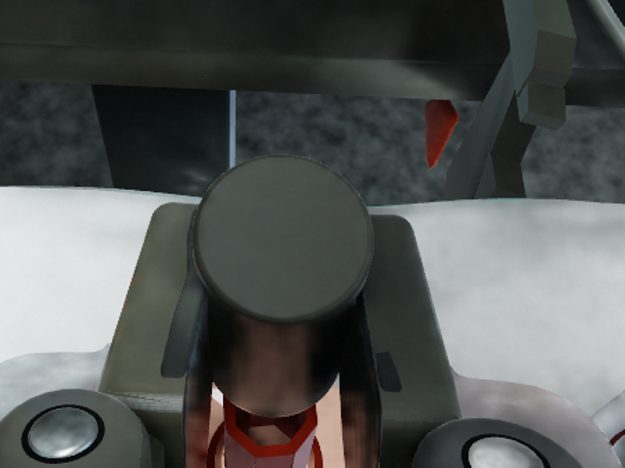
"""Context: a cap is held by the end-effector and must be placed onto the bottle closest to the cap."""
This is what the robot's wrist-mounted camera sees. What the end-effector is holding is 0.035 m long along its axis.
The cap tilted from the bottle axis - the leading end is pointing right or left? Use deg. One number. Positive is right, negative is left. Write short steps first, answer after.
Leading end at (273, 346)
30 mm back along its center line: (281, 251)
If it were straight, that would be at (282, 246)
The difference has a component of 0.4 px left
At about 10.42 px/mm, that's 0.4 / 10.42 = 0.0 mm
Its top leans asin(0.0 / 30) = 0° that way
So: 0
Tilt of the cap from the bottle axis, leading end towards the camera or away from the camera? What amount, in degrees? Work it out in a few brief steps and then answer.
If it were straight, the cap would be seen about 18° from end-on
It's seen about 17° from end-on
Its top leans 18 - 17 = 1° towards the camera, so its leading end points away from the camera
So: away, 1°
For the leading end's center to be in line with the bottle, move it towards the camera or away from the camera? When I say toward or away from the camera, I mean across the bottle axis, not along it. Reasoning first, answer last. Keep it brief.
Leading end at (273, 346), bottle at (270, 407)
Gap along the axis ≈ 11.8 mm
Pushed straight on, it lands at (270, 374)
Its miss has a component of 32.7 px away from the camera
Scale that way ≈ 7.74 px/mm
Offset = 32.7 / 7.74 = 4.2 mm
So: towards
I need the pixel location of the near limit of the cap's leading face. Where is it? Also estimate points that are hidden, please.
(266, 417)
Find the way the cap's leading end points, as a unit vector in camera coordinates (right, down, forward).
[0.01, 0.54, 0.84]
